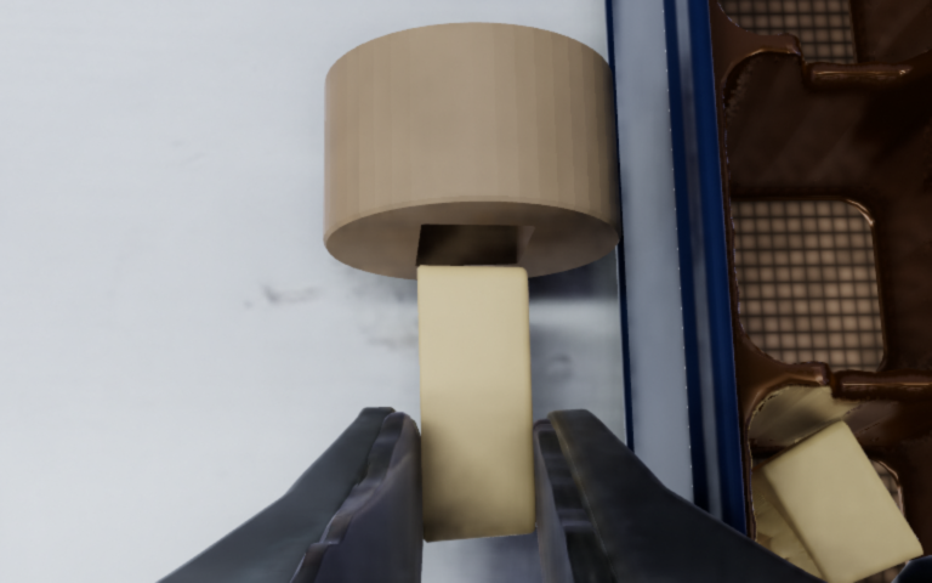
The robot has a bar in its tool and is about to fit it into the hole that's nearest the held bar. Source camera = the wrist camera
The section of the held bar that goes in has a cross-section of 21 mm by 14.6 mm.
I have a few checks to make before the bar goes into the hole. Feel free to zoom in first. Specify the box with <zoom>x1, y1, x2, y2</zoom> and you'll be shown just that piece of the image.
<zoom>220, 143, 660, 583</zoom>
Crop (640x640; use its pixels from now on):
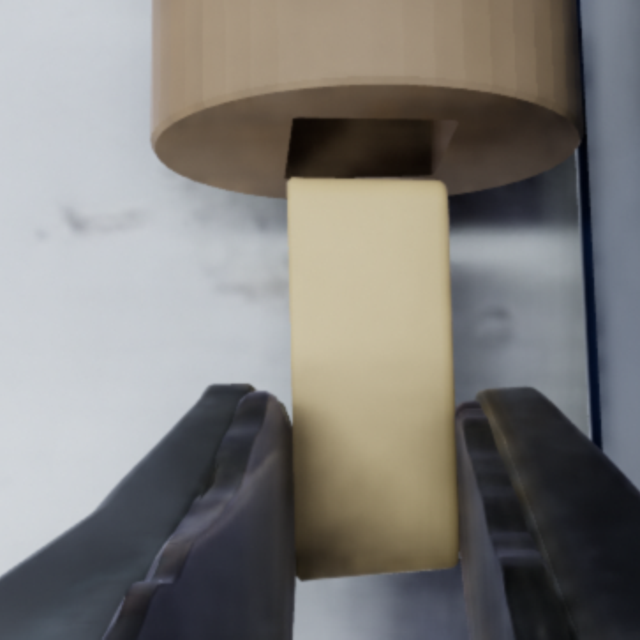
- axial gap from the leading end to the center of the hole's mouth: 4.2 mm
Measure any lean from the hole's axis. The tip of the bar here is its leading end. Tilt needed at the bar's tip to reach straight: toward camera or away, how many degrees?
Away, 7°
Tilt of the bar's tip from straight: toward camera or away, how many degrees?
Toward, 7°
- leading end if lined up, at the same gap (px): [368, 192]
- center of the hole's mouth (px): [367, 150]
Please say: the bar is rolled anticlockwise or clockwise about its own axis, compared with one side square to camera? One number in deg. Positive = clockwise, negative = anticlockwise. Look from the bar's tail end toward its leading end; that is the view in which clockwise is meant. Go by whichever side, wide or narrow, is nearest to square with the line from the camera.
1
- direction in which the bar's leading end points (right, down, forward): [-0.03, -0.99, 0.11]
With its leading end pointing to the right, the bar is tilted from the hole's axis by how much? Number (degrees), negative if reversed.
-1
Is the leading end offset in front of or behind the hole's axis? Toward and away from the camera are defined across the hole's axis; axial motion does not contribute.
in front
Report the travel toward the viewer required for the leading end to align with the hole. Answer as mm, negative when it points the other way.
-2.1
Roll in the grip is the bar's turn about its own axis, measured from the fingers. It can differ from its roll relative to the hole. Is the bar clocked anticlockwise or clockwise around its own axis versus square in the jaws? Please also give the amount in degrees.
clockwise, 2°
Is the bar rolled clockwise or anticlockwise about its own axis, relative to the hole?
anticlockwise
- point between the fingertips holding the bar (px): [371, 371]
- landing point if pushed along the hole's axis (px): [364, 144]
